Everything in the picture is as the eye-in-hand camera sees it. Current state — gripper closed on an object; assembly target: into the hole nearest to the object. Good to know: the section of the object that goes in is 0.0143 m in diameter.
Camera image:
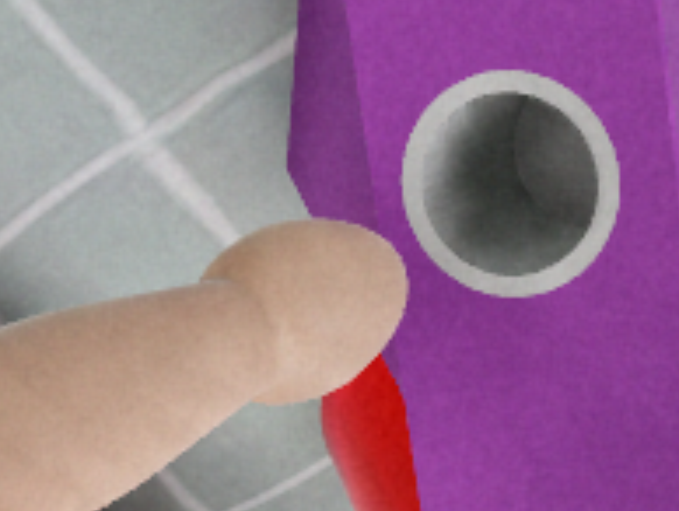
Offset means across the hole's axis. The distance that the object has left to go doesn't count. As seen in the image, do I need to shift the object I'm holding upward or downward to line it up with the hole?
upward
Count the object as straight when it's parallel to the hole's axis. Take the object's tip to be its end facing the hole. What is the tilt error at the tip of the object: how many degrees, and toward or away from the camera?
14° toward the camera
